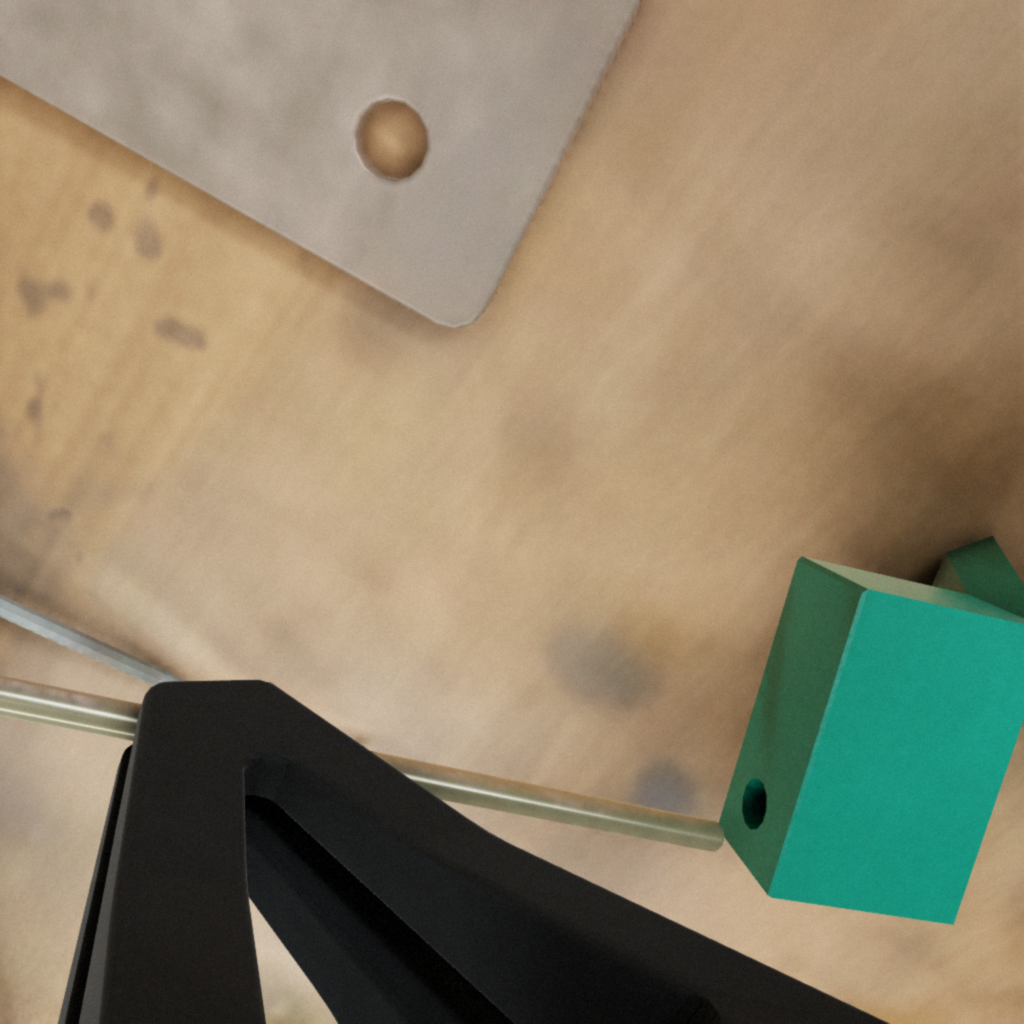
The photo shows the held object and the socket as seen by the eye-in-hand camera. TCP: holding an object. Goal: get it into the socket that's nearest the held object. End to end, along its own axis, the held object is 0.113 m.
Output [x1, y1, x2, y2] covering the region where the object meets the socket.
[500, 664, 860, 1024]
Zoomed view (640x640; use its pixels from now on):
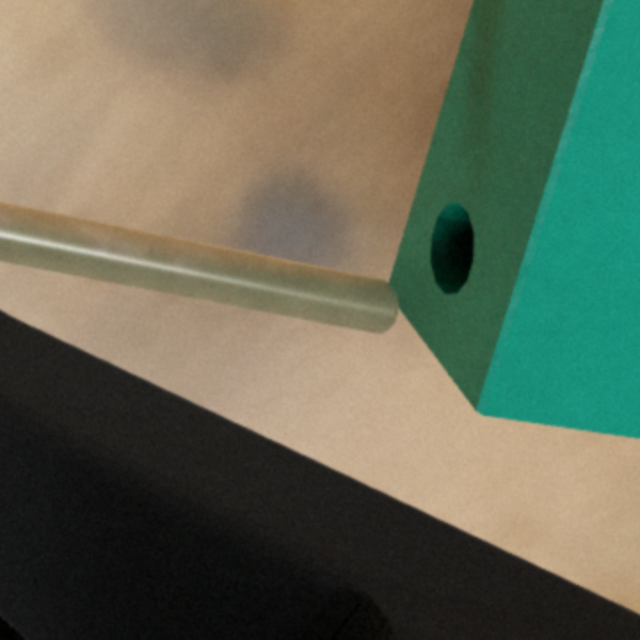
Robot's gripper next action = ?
Swing the object's tail end 10° farther from the camera, pivoting on its leading end. Move the object 5 mm up in the image and 2 mm farther from the camera. Then slide it straight in.
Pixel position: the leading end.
(385, 307)
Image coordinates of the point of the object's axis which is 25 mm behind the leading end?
(99, 251)
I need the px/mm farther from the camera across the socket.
6.2
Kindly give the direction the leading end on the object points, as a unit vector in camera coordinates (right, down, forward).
[0.89, 0.28, 0.35]
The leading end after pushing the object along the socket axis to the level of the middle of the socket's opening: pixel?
(459, 319)
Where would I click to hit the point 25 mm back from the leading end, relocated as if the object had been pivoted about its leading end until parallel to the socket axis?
(76, 257)
